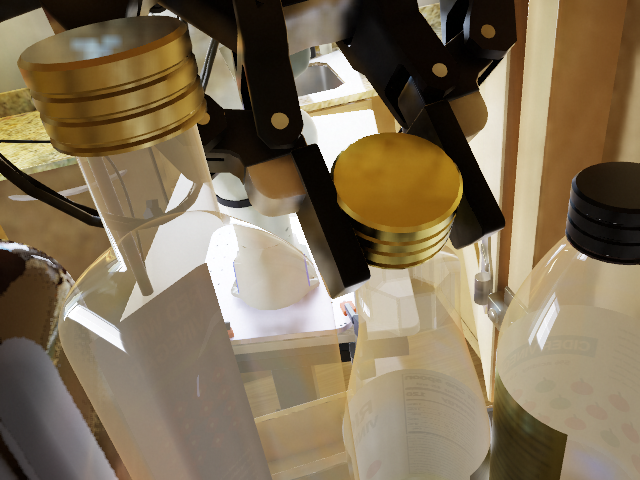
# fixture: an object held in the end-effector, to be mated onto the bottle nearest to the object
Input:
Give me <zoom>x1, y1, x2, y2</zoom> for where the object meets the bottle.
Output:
<zoom>270, 20, 560, 310</zoom>
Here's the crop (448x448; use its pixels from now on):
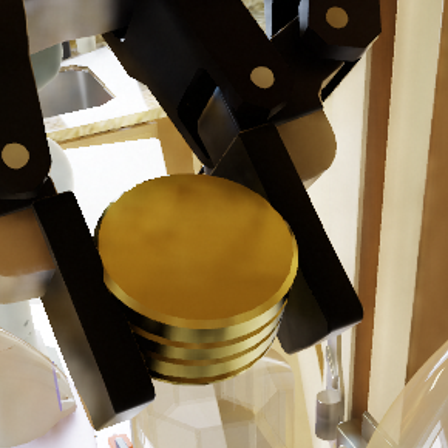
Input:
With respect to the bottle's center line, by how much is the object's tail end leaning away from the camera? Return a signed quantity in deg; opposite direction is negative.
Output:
-20
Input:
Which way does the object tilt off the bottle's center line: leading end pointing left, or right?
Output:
left
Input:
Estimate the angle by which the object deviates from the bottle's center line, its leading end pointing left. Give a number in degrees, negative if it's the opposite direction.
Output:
9
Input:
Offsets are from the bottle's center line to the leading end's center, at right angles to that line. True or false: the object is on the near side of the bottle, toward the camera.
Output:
True
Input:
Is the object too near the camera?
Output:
Yes
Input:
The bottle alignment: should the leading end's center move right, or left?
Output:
right
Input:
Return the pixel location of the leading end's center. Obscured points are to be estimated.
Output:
[184, 307]
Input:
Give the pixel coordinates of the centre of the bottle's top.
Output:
[210, 380]
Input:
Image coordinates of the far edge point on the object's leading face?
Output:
[185, 236]
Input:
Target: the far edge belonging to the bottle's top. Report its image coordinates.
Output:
[206, 333]
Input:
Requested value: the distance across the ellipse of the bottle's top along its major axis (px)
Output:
167 px
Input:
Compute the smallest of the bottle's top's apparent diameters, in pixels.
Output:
101 px
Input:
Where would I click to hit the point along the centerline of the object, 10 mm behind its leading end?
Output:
[190, 271]
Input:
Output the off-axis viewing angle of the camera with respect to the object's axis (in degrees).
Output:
38 degrees
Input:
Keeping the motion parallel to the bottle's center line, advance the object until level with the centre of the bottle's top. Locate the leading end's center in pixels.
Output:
[190, 388]
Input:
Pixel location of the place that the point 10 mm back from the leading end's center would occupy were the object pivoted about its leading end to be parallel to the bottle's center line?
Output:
[181, 259]
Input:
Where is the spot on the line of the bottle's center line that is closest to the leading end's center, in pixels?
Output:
[205, 299]
